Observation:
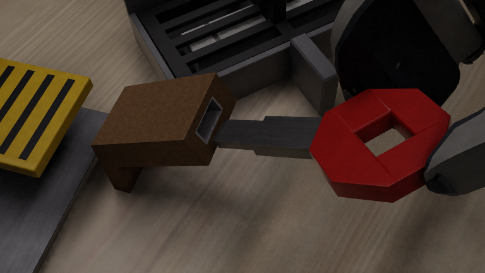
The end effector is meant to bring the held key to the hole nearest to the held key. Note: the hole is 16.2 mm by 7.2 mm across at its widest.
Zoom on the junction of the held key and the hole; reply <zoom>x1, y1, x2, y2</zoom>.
<zoom>160, 53, 380, 273</zoom>
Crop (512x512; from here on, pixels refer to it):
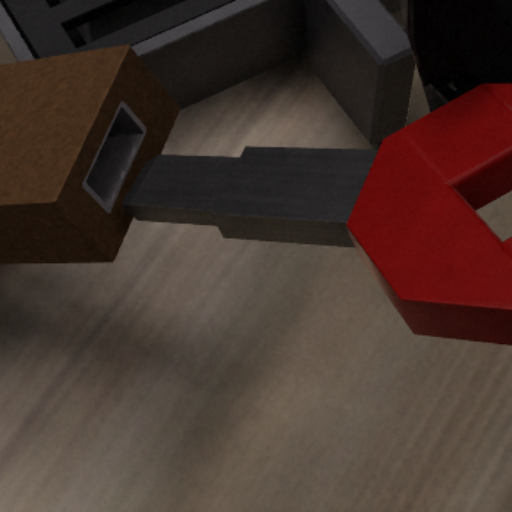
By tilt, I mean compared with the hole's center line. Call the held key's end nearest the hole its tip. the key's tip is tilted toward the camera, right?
yes
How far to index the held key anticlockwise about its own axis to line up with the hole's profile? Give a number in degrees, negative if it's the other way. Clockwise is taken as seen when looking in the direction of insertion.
7
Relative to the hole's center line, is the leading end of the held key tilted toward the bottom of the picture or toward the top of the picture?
up
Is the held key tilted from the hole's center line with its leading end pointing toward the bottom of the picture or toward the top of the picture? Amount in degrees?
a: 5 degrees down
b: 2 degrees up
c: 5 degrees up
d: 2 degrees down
c
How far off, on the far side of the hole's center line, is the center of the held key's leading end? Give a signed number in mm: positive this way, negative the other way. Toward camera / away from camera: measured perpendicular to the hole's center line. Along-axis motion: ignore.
2.0
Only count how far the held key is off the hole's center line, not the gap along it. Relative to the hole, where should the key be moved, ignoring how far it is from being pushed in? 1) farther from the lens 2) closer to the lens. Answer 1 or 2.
2
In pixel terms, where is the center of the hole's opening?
(115, 156)
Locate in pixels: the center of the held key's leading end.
(134, 186)
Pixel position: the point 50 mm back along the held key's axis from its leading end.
(411, 200)
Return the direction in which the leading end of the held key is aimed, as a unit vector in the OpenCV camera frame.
[-0.84, -0.04, 0.54]
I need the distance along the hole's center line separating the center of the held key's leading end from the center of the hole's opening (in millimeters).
2.0 mm
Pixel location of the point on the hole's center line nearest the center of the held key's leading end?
(124, 155)
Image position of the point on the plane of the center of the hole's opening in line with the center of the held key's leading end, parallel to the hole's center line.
(125, 187)
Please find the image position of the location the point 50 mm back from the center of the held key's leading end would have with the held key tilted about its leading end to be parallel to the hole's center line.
(399, 169)
